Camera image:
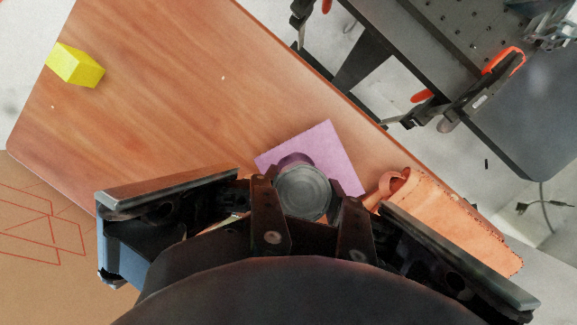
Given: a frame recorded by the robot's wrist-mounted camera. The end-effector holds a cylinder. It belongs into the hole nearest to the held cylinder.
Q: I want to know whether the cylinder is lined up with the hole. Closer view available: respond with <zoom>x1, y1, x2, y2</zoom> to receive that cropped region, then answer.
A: <zoom>240, 140, 340, 240</zoom>
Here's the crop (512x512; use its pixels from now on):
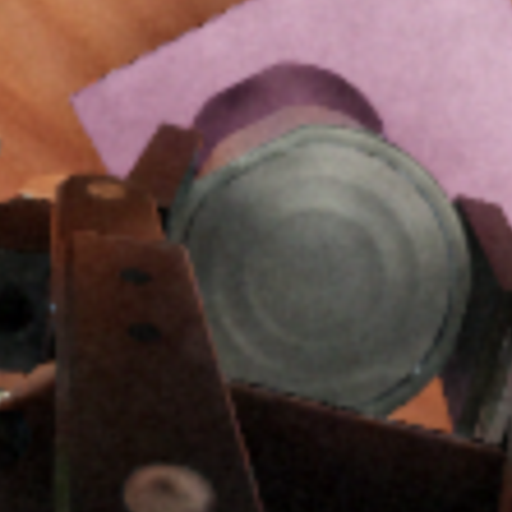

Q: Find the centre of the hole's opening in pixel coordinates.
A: (286, 165)

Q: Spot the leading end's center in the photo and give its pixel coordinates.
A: (299, 208)

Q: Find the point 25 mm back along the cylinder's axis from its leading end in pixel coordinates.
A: (304, 230)

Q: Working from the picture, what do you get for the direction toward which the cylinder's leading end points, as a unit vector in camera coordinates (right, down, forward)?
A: [0.02, -0.06, 1.00]

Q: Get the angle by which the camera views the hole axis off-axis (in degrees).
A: 12.6°

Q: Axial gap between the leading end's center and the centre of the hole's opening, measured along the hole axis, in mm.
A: Can't tell exactly from nearly end-on: roughly 0 to 10 mm. A side view would help.

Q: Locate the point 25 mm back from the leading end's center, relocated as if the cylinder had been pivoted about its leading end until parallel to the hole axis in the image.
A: (299, 245)

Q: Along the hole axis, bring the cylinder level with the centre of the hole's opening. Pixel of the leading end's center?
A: (299, 200)

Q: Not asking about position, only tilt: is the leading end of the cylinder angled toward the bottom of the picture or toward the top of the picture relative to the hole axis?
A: down

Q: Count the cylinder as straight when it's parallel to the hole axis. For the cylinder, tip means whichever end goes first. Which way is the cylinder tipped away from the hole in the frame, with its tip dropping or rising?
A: dropping

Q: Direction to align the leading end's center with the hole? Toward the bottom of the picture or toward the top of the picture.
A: up

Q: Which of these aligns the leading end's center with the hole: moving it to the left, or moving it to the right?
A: left

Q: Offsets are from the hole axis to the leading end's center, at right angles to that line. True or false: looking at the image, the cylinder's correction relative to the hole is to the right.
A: False
